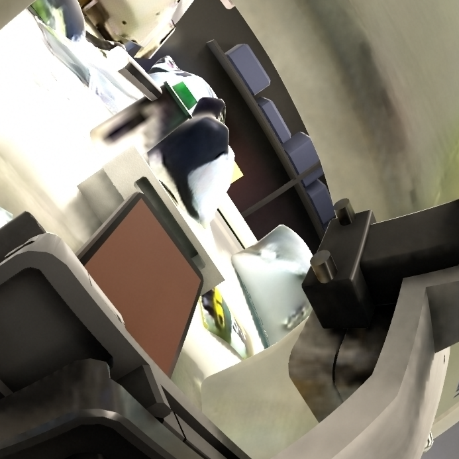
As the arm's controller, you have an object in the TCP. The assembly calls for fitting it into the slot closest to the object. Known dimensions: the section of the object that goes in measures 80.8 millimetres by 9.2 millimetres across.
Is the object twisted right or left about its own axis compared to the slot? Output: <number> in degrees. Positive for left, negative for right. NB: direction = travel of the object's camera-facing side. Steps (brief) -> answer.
Across its leading end, its midline runs from (138, 194) to (198, 276)
Matched to the slot, that would run from (139, 194) to (198, 276)
So it's rolled about 0°
Final answer: 0
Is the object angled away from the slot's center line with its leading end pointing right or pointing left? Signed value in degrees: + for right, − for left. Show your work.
Leading end at (170, 237)
50 mm back along its center line: (145, 284)
If it were straight, that would be at (178, 263)
The difference has a component of 38.9 px left
At about 1.87 px/mm, that's 38.9 / 1.87 = 20.8 mm
Its back end leans asin(20.8 / 50) = 25° that way, so its leading end points right
Final answer: 25
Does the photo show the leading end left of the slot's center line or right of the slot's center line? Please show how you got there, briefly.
Leading end at (170, 237), slot at (171, 226)
Gap along the axis ≈ 13.8 mm
Pushed straight in, it lands at (168, 232)
Its miss has a component of 4.2 px left
Scale that way ≈ 1.4 px/mm
Offset = 4.2 / 1.4 = 3.0 mm
Final answer: Left
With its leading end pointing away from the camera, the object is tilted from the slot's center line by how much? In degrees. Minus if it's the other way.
-10
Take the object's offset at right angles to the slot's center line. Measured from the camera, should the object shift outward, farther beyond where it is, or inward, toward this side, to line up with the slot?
Inward
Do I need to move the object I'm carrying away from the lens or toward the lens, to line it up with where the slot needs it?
I need to move it toward the lens.
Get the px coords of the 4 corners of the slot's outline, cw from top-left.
(132, 183), (145, 174), (207, 265), (194, 273)
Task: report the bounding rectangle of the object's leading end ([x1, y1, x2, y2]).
[133, 191, 204, 278]
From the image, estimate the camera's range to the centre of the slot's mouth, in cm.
22.9 cm
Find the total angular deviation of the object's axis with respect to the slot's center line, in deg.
27
